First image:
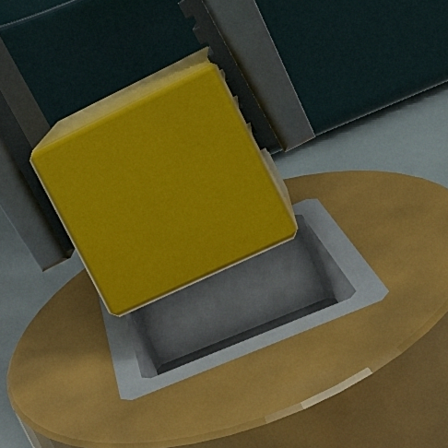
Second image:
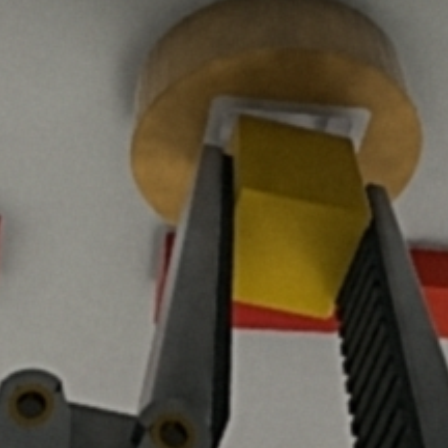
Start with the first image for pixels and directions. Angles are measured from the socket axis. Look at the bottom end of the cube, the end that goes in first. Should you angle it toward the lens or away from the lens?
away

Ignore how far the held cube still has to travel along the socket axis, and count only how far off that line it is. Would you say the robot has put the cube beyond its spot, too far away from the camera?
Yes

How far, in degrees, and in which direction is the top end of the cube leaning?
3.7° to the left

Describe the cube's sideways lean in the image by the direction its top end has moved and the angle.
Left, 3.7°

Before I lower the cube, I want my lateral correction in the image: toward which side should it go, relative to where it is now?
The right.
